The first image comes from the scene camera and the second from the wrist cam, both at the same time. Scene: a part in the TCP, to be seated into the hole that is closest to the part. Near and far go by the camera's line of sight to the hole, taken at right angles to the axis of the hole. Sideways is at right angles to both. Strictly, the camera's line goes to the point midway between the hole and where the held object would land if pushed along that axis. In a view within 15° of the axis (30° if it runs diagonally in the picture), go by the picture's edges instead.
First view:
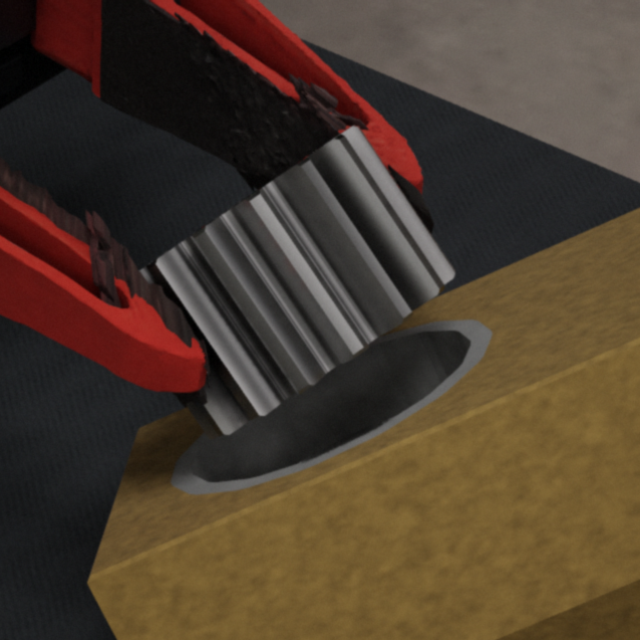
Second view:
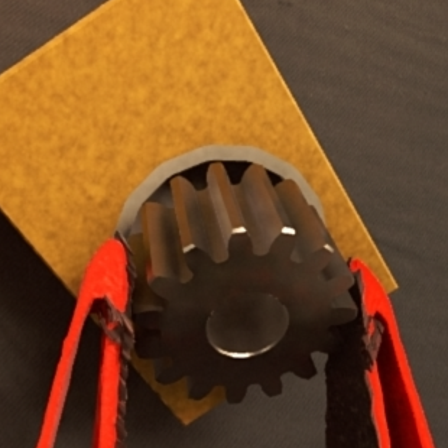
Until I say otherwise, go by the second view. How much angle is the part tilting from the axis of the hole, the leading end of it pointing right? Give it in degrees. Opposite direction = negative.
7
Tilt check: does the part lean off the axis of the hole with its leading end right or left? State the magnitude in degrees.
7° right
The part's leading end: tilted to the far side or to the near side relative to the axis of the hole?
near side
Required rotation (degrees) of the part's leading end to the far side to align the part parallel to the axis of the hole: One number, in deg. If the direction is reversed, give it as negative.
11
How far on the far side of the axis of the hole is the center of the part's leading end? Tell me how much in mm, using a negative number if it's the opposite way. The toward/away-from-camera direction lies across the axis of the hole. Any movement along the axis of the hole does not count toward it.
-3.7
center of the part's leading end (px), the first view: [333, 356]
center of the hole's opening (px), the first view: [330, 403]
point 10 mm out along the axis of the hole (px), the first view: [300, 342]
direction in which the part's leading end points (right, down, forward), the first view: [0.56, 0.82, 0.11]
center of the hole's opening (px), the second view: [222, 253]
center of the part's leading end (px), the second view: [225, 248]
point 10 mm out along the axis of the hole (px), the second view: [231, 270]
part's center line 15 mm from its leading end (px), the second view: [237, 290]
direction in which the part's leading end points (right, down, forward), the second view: [-0.16, -0.55, 0.82]
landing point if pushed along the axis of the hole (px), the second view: [219, 238]
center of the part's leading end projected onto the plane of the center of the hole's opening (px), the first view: [352, 396]
